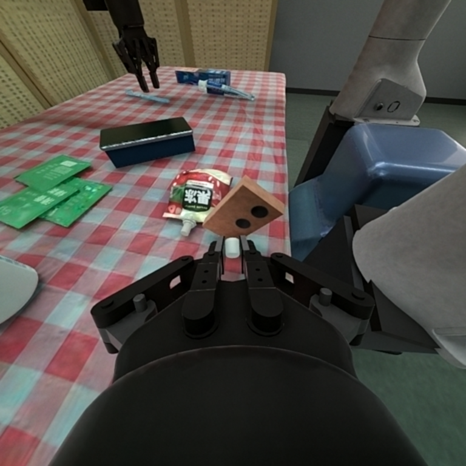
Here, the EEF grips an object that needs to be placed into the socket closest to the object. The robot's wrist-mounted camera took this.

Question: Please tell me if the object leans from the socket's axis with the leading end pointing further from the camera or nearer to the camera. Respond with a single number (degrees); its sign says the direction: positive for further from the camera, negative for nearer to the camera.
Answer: -2
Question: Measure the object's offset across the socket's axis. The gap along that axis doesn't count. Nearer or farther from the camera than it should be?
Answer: farther
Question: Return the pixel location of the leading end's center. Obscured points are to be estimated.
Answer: (232, 241)
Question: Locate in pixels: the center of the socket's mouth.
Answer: (242, 223)
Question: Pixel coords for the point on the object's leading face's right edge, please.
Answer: (239, 241)
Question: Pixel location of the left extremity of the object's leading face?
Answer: (225, 240)
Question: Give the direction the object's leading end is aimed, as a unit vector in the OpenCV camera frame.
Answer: [-0.02, -0.86, 0.52]
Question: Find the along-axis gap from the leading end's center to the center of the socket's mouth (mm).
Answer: 22 mm
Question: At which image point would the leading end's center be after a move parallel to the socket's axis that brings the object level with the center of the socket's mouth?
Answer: (236, 224)
